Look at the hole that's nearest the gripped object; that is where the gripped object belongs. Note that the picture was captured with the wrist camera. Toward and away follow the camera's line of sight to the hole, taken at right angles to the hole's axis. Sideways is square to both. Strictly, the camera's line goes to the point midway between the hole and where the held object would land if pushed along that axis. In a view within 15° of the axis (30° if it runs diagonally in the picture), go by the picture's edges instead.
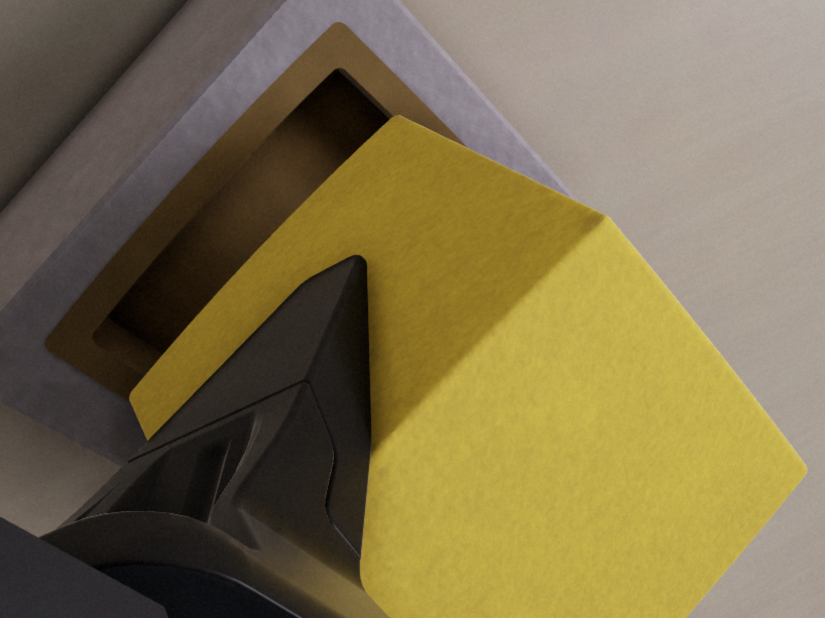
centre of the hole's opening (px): (342,305)
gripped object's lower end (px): (384,361)
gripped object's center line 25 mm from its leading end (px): (448,424)
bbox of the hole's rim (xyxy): [82, 56, 556, 502]
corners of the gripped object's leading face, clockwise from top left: (391,102), (595,335), (378,572), (116,394)
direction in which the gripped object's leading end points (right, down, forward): [-0.48, -0.38, 0.79]
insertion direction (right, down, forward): [-0.42, -0.45, 0.78]

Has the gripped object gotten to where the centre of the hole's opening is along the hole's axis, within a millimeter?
no
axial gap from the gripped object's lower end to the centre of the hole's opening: 0.0167 m
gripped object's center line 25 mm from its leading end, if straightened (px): (439,435)
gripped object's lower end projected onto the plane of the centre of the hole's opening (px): (354,320)

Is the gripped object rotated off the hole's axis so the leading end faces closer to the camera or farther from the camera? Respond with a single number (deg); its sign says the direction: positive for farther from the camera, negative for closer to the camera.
2

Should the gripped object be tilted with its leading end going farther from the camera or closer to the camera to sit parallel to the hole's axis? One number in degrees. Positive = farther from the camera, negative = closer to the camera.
-2

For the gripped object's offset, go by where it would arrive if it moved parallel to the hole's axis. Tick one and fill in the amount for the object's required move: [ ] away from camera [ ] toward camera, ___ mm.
Toward camera, 4.1 mm

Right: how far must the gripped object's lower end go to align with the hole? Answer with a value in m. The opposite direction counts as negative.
0.0000

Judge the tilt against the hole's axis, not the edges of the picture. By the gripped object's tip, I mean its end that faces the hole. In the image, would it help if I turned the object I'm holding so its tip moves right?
Yes

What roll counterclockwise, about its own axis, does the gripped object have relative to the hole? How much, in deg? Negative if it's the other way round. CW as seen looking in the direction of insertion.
-3

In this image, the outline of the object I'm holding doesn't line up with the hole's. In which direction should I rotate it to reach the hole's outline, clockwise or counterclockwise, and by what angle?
Counterclockwise, 3°.

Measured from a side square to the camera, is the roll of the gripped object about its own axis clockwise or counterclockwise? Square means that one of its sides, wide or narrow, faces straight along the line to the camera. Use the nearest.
counterclockwise
